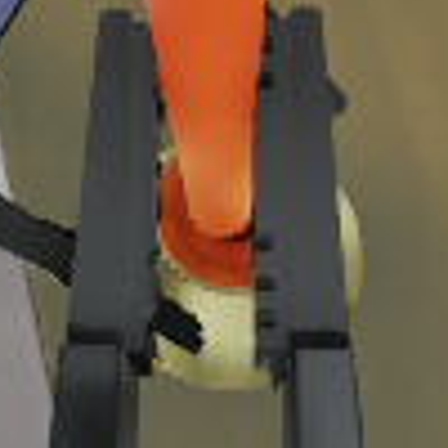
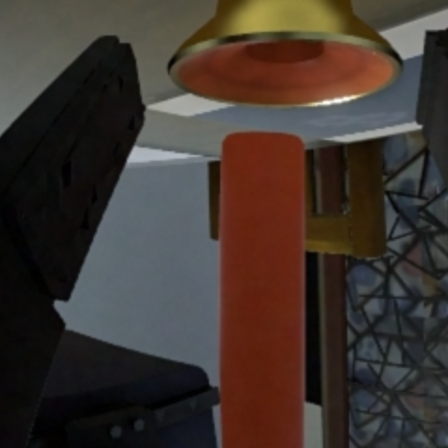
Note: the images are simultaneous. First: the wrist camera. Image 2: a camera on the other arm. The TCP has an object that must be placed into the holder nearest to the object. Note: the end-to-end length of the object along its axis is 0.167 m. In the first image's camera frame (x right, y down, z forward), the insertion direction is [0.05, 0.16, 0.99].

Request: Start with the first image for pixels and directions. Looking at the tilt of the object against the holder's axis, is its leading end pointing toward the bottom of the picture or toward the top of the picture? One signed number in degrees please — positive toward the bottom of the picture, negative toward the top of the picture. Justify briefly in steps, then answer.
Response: Leading end at (220, 207)
50 mm back along its center line: (216, 148)
If it were straight, that would be at (222, 141)
The difference has a component of 6.5 px toward the bottom of the picture
At about 6.67 px/mm, that's 6.5 / 6.67 = 1.0 mm
Its rear end leans asin(1.0 / 50) = 1° that way, so its leading end points toward the top of the picture
So: -1
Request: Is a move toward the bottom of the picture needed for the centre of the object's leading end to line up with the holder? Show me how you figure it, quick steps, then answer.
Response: Leading end at (220, 207), holder at (236, 206)
Gap along the axis ≈ 8.7 mm
Pushed straight in, it lands at (220, 216)
Its miss has a component of 9.5 px toward the bottom of the picture
Scale that way ≈ 5.0 px/mm
Offset = 9.5 / 5.0 = 1.9 mm
So: no
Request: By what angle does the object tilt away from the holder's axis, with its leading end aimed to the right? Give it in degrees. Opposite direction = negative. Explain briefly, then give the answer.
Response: Leading end at (220, 207)
50 mm back along its center line: (216, 148)
If it were straight, that would be at (222, 141)
The difference has a component of 6.7 px to the left
At about 6.86 px/mm, that's 6.7 / 6.86 = 1.0 mm
Its rear end leans asin(1.0 / 50) = 1° that way, so its leading end points to the right
So: 1
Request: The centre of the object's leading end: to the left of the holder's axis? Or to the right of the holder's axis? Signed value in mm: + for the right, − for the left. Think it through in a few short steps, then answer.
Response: Leading end at (220, 207), holder at (236, 206)
Gap along the axis ≈ 8.7 mm
Pushed straight in, it lands at (220, 216)
Its miss has a component of 15.9 px to the left
Scale that way ≈ 5.1 px/mm
Offset = 15.9 / 5.1 = 3.1 mm
So: -3.1
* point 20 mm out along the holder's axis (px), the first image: (238, 185)
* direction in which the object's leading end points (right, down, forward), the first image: [0.07, 0.14, 0.99]
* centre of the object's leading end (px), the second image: (263, 138)
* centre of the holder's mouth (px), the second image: (285, 81)
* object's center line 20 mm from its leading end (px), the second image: (261, 279)
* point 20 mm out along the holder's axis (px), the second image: (288, 217)
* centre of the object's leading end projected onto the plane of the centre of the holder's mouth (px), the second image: (263, 78)
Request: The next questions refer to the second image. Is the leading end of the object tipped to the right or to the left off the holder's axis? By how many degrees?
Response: 2 deg right
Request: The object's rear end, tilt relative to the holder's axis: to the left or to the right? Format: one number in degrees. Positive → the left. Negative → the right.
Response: 2
